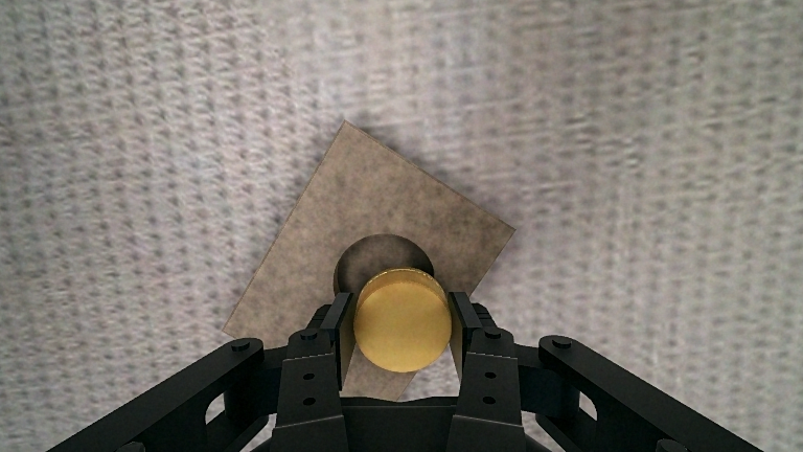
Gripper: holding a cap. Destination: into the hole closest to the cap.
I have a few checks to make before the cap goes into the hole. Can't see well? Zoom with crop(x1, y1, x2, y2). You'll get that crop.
crop(250, 150, 520, 420)
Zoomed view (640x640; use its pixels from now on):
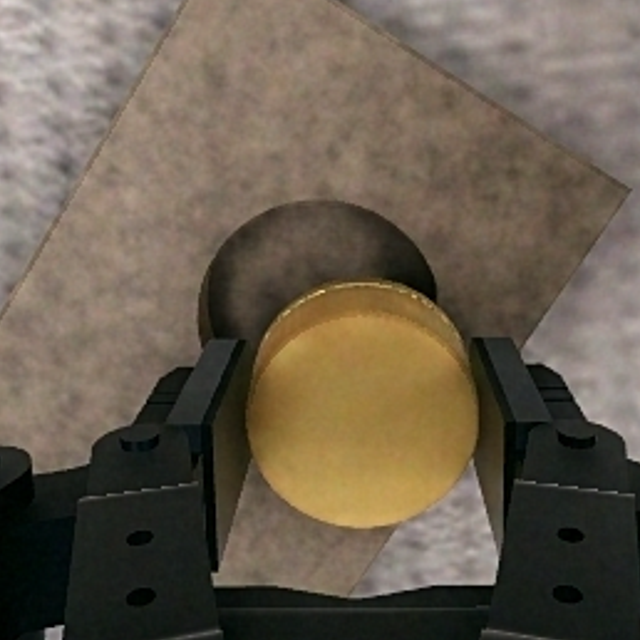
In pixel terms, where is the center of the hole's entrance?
(319, 319)
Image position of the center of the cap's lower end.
(361, 380)
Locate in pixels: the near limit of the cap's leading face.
(367, 276)
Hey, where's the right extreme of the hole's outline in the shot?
(441, 324)
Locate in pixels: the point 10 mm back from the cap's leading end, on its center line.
(362, 404)
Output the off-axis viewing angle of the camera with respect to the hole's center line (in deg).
19.2
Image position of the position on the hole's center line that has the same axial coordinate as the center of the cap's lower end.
(318, 324)
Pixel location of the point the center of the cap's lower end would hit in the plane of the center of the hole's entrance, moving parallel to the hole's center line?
(361, 374)
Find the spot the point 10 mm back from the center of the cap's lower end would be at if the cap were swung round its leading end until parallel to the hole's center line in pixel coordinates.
(362, 403)
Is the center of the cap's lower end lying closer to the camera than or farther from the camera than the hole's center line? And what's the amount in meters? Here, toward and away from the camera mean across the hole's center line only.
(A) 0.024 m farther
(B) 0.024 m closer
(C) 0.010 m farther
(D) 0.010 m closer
C
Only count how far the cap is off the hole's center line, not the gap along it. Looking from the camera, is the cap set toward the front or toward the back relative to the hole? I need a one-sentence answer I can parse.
It is set toward the back.
